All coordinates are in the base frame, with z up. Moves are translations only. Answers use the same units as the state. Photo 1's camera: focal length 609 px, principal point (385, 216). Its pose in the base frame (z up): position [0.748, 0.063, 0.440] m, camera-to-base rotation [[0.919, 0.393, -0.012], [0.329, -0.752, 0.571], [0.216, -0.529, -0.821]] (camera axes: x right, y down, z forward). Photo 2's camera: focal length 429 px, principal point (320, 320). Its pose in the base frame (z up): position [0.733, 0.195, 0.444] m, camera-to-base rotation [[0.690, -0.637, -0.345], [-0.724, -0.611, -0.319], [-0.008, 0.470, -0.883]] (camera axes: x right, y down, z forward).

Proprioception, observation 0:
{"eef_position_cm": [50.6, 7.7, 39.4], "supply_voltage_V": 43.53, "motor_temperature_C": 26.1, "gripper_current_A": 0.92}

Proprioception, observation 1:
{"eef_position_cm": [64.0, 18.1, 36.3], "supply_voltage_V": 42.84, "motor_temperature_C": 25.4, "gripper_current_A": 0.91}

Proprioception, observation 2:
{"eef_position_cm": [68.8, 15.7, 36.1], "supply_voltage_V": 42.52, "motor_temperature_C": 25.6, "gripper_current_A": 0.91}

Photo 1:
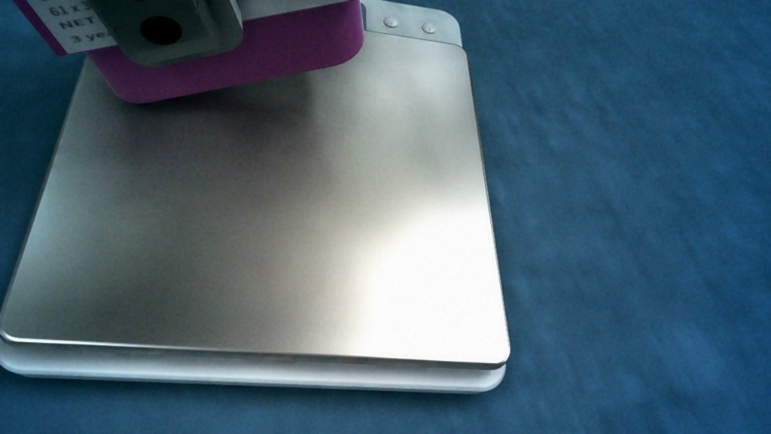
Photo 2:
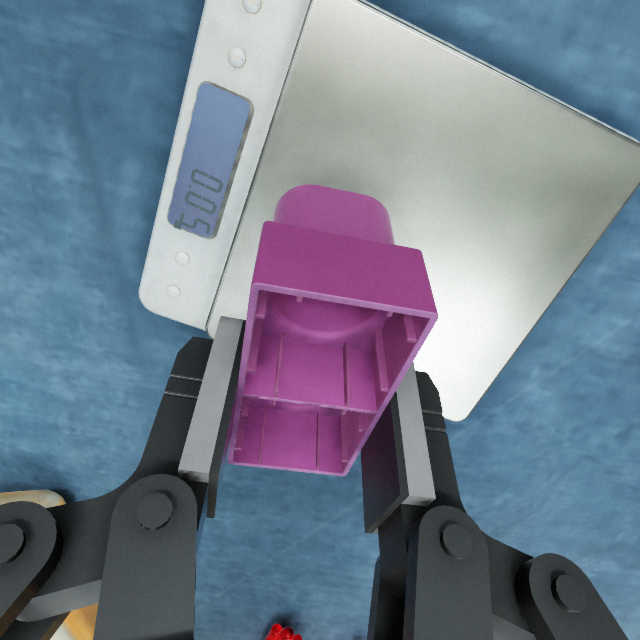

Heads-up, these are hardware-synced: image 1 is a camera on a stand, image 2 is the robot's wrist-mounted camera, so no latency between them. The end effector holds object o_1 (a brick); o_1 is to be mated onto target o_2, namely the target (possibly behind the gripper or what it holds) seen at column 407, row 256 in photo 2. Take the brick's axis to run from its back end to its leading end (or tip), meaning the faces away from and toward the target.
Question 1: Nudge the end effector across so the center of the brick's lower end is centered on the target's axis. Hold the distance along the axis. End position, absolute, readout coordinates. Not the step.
[71.0, 14.1, 36.1]
